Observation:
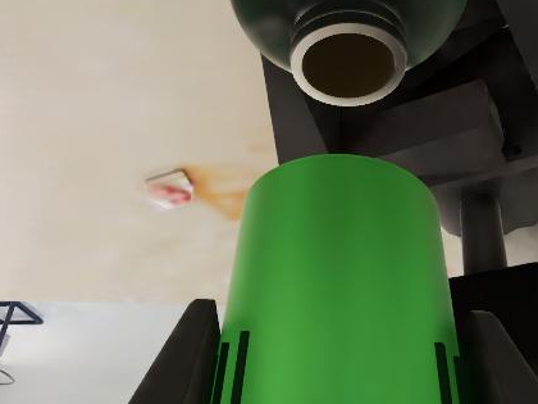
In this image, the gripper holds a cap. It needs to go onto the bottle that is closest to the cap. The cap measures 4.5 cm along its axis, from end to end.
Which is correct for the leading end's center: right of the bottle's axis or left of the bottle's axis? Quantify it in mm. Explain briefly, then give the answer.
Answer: Leading end at (339, 217), bottle at (348, 70)
Gap along the axis ≈ 32.8 mm
Pushed straight on, it lands at (339, 89)
Its miss has a component of 8.9 px left
Scale that way ≈ 4.49 px/mm
Offset = 8.9 / 4.49 = 2.0 mm
Answer: Left, 2.0 mm
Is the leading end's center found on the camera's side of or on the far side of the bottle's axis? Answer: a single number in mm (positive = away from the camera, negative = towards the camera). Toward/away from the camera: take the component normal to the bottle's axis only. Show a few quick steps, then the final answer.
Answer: Leading end at (339, 217), bottle at (348, 70)
Gap along the axis ≈ 32.8 mm
Pushed straight on, it lands at (339, 89)
Its miss has a component of 19.5 px away from the camera
Scale that way ≈ 3.1 px/mm
Offset = 19.5 / 3.1 = 6.3 mm
Answer: 6.3
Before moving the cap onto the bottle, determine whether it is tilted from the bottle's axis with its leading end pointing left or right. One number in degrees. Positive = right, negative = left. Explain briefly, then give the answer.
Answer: Leading end at (339, 217)
30 mm back along its center line: (337, 384)
If it were straight, that would be at (339, 391)
The difference has a component of 1.7 px left
At about 6.64 px/mm, that's 1.7 / 6.64 = 0.3 mm
Its rear end leans asin(0.3 / 30) = 1° that way, so its leading end points right
Answer: 1
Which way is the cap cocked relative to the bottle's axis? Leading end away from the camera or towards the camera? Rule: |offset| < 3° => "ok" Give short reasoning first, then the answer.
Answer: Leading end at (339, 217)
30 mm back along its center line: (337, 384)
If it were straight, that would be at (339, 391)
The difference has a component of 5.9 px towards the camera
At about 1.9 px/mm, that's 5.9 / 1.9 = 3.1 mm
Its rear end leans asin(3.1 / 30) = 6° that way, so its leading end points away from the camera
Answer: Away
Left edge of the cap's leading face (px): (243, 215)
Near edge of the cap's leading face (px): (338, 151)
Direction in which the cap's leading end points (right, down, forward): [0.06, -0.67, 0.74]
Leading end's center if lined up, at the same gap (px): (349, 199)
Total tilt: 6°
